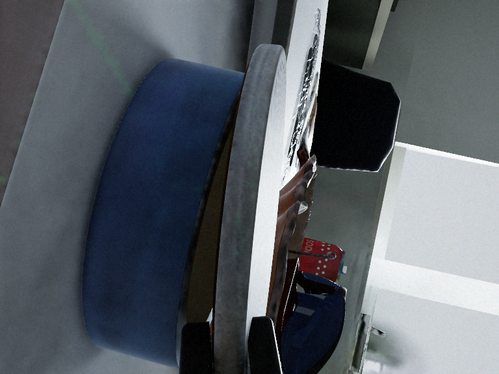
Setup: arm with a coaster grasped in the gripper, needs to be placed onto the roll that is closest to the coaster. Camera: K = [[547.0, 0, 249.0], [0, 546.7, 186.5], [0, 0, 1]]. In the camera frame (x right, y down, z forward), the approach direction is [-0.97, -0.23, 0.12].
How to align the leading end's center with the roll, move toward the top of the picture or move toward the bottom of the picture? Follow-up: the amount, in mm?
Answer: Down, 1 mm

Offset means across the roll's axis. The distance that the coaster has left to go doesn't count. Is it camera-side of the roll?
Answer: Yes.

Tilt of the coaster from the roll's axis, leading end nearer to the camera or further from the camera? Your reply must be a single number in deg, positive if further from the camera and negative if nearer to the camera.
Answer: 0

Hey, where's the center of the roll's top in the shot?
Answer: x=224, y=221

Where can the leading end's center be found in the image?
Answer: x=242, y=221

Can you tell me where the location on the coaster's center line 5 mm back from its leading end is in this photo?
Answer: x=259, y=223

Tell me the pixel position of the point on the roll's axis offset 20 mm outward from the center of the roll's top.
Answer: x=283, y=236

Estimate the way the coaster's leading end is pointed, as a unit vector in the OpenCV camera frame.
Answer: [-0.99, -0.10, 0.10]

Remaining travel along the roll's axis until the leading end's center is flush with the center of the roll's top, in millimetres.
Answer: 8 mm

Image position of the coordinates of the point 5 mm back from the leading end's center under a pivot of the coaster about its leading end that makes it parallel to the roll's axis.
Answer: x=259, y=225

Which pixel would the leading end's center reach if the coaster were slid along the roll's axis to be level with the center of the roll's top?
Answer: x=217, y=215
